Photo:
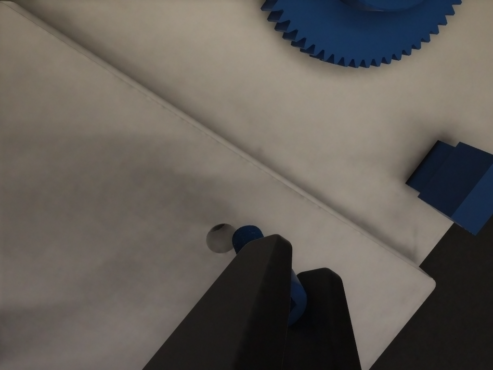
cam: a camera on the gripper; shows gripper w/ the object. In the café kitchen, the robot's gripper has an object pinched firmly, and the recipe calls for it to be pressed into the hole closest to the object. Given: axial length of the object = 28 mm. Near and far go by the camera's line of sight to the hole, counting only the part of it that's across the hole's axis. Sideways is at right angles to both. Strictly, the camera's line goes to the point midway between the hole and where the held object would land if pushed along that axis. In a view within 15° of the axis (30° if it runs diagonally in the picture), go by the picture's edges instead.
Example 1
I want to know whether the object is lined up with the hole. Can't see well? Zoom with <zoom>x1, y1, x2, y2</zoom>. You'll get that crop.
<zoom>160, 190, 280, 310</zoom>
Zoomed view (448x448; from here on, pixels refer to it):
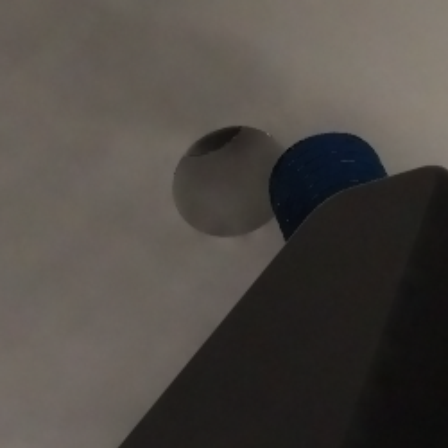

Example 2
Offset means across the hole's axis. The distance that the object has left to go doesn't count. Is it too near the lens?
Yes

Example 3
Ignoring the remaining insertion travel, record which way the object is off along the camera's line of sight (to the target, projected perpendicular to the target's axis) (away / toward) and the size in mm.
Toward, 2 mm
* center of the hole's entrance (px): [233, 182]
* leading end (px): [324, 179]

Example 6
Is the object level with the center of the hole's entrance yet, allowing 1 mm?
no
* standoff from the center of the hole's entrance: 9 mm
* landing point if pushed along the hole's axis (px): [291, 123]
